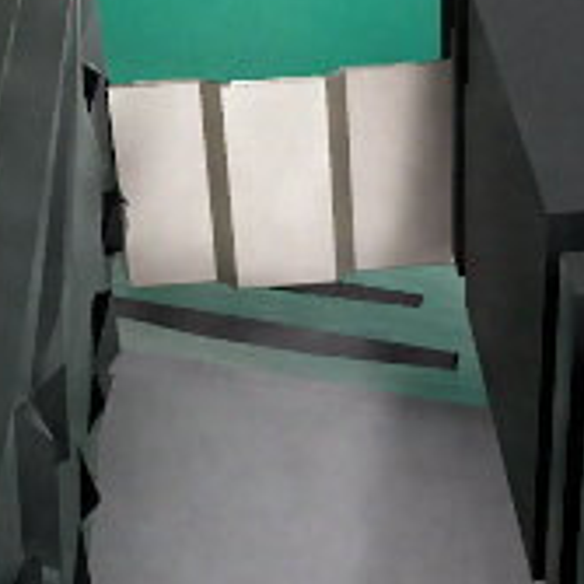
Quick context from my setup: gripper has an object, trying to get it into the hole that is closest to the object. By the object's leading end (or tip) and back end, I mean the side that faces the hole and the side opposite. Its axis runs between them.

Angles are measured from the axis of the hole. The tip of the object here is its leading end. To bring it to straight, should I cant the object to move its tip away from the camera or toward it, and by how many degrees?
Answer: Tip toward the camera, 17°
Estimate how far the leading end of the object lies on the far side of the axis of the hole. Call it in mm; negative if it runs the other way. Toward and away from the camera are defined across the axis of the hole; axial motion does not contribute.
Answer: -0.3
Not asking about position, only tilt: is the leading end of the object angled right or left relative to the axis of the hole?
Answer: Right
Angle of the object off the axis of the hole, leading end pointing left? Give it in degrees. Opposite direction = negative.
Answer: -13
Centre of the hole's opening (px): (276, 335)
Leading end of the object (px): (301, 269)
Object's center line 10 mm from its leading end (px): (288, 73)
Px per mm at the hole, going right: 20.8
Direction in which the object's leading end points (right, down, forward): [0.06, 0.91, 0.40]
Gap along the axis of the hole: 3.5 mm
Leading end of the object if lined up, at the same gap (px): (289, 265)
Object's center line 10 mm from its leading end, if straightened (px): (340, 63)
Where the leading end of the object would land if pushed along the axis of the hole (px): (288, 339)
